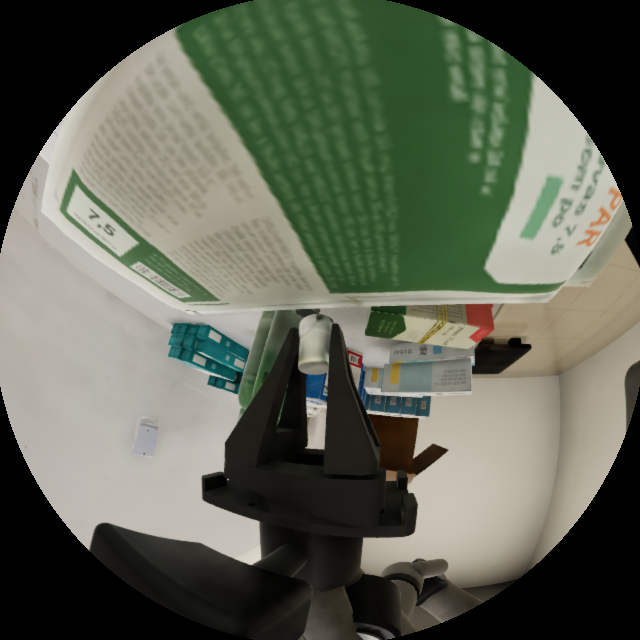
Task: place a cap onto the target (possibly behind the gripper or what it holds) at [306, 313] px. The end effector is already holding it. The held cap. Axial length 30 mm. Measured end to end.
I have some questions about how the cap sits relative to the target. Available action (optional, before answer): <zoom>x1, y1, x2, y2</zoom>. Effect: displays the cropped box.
<zoom>270, 300, 380, 410</zoom>
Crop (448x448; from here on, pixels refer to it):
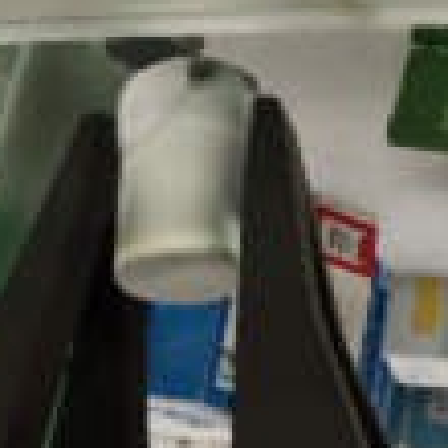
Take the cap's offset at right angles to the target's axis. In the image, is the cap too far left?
No
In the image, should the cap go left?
Yes
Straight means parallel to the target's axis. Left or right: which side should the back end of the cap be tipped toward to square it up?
Left
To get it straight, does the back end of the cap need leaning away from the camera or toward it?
Away from the camera
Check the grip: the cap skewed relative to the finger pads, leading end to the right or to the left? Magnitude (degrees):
Left, 2 deg
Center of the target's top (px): (147, 53)
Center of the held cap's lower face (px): (190, 98)
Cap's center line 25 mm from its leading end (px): (180, 249)
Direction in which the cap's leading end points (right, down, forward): [0.05, -0.80, 0.60]
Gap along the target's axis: 6.0 mm
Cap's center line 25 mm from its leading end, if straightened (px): (155, 258)
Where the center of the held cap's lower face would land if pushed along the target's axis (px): (198, 62)
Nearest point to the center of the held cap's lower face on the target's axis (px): (138, 88)
